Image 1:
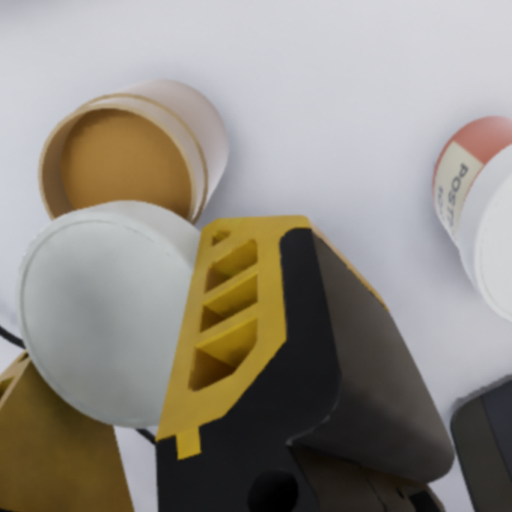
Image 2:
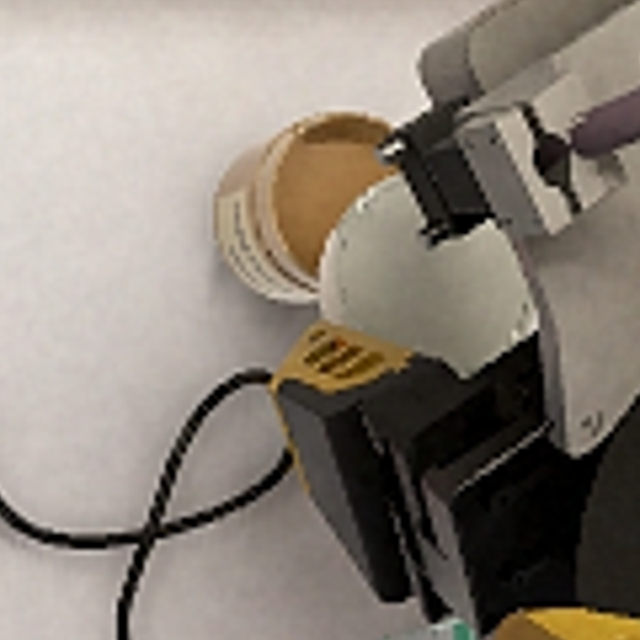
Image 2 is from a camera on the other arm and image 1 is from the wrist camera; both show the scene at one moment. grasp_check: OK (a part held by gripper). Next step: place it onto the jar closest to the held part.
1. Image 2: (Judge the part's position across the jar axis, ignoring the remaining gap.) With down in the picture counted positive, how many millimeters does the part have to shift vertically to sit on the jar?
-26.2 mm

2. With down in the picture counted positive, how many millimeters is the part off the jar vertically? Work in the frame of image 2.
26.2 mm

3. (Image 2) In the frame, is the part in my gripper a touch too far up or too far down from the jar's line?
down

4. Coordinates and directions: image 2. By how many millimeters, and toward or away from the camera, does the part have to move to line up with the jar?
5.2 mm toward the camera.

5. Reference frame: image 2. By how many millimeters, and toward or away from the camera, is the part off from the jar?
5.2 mm away from the camera.

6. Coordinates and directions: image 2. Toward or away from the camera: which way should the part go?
Toward the camera

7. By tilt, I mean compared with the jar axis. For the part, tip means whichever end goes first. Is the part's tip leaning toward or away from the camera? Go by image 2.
It's leaning away from the camera.

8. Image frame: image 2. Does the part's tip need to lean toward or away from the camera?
It needs to lean toward the camera.

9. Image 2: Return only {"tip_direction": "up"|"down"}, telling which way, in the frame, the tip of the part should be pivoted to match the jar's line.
{"tip_direction": "up"}

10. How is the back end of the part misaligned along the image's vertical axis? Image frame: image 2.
Tilted up
